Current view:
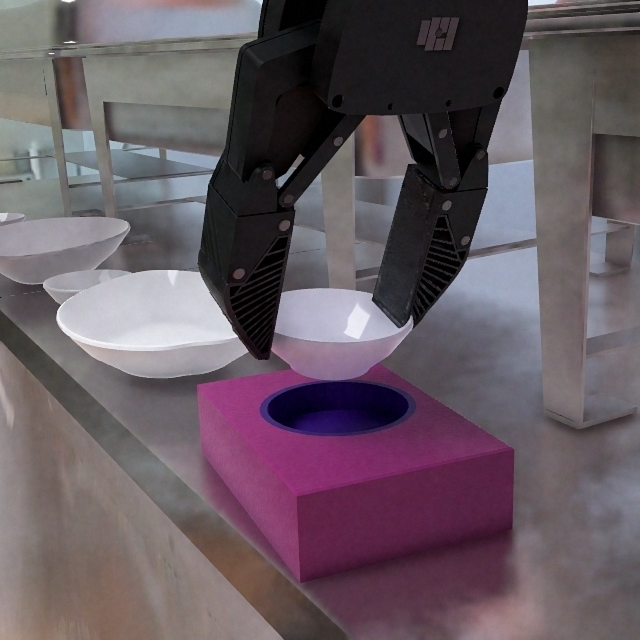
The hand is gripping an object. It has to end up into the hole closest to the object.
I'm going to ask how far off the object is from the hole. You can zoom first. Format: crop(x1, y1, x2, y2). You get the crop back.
crop(180, 220, 470, 510)
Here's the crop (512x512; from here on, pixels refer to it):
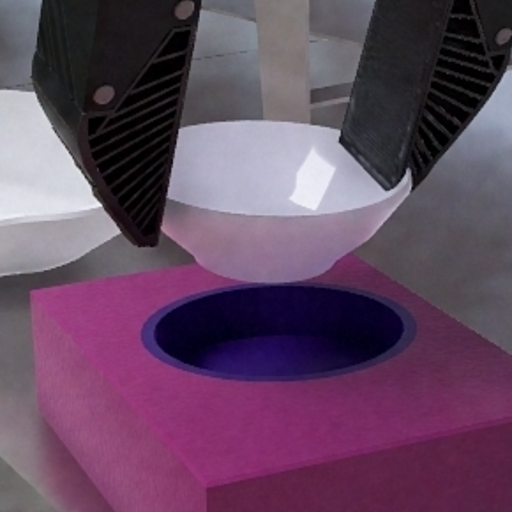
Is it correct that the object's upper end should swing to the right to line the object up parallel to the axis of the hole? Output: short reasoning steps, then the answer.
Lower end at (264, 254)
20 mm back along its center line: (267, 179)
If it were straight, that would be at (262, 178)
The difference has a component of 5.5 px to the right
At about 4.05 px/mm, that's 5.5 / 4.05 = 1.4 mm
Its upper end leans asin(1.4 / 20) = 4° that way, so its lower end points to the left
=> No
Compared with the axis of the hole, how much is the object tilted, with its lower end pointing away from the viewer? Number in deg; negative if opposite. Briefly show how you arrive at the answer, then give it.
If it were straight, the object would be seen about 71° from end-on
It's seen about 67° from end-on
Its upper end leans 71 - 67 = 4° toward the viewer, so its lower end points away from the viewer
=> +4
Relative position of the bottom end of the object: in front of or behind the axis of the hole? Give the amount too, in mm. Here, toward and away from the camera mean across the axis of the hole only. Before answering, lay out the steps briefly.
Lower end at (264, 254), hole at (278, 327)
Gap along the axis ≈ 19.2 mm
Pushed straight in, it lands at (266, 326)
Its miss has a component of 1.7 px away from the viewer
Scale that way ≈ 1.42 px/mm
Offset = 1.7 / 1.42 = 1.2 mm
=> Behind, 1.2 mm
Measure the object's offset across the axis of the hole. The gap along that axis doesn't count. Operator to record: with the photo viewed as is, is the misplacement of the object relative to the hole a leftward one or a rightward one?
Leftward
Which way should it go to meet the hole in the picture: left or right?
Right
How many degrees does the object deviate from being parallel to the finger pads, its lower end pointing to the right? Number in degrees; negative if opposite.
-1
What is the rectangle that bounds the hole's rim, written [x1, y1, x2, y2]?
[153, 286, 402, 375]
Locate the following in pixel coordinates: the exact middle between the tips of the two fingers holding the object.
(267, 211)
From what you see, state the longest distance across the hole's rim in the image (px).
249 px
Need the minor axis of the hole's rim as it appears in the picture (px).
90 px
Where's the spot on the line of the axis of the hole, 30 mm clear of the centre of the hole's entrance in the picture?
(275, 214)
